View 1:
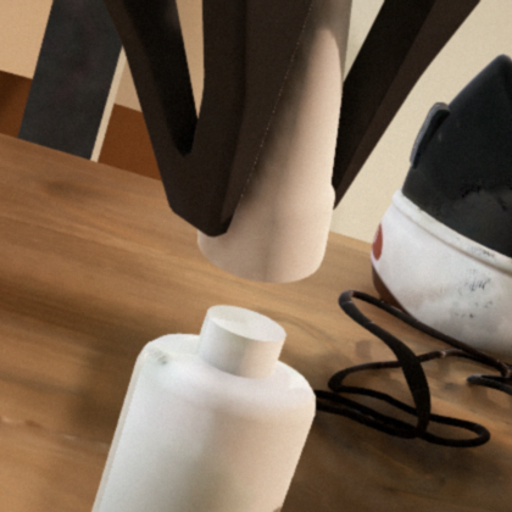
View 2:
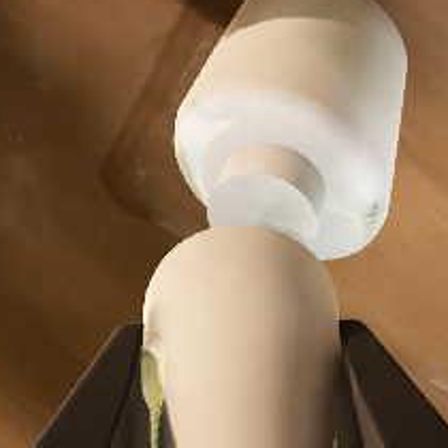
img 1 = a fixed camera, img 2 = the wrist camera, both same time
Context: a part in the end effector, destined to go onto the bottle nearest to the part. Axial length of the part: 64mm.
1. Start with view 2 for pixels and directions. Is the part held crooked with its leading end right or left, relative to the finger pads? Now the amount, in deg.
1° right

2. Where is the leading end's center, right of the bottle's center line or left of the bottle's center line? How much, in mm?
1.2 mm right

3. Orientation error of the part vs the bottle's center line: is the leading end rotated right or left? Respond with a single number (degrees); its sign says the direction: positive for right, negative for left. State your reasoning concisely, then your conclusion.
Leading end at [241, 304]
20 mm back along its center line: [240, 416]
If it were straight, that would be at [198, 429]
The difference has a component of 35.3 px right
At about 9.44 px/mm, that's 35.3 / 9.44 = 3.7 mm
Its tail end leans asin(3.7 / 20) = 11° that way, so its leading end points left
Answer: -11

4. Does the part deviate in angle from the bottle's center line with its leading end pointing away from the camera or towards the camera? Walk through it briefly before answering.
Leading end at [241, 304]
20 mm back along its center line: [240, 416]
If it were straight, that would be at [198, 429]
The difference has a component of 22.5 px towards the camera
At about 6.32 px/mm, that's 22.5 / 6.32 = 3.6 mm
Its tail end leans asin(3.6 / 20) = 10° that way, so its leading end points away from the camera
Answer: away

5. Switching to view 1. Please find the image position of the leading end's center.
[259, 248]

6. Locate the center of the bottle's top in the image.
[246, 322]

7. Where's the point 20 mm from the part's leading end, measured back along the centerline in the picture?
[280, 156]

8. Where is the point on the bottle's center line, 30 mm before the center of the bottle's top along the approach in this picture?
[295, 177]

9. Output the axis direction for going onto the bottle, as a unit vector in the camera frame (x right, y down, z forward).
[-0.26, 0.91, 0.33]

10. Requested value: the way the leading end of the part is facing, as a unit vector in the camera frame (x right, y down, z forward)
[-0.12, 0.84, 0.54]

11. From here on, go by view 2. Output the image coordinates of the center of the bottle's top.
[261, 220]

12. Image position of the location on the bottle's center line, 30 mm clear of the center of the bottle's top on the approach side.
[204, 380]

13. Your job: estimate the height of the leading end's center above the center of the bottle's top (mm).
14.4

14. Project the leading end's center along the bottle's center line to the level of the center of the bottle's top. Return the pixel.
[264, 236]

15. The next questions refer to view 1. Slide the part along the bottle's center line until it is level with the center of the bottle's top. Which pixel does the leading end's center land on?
[236, 316]
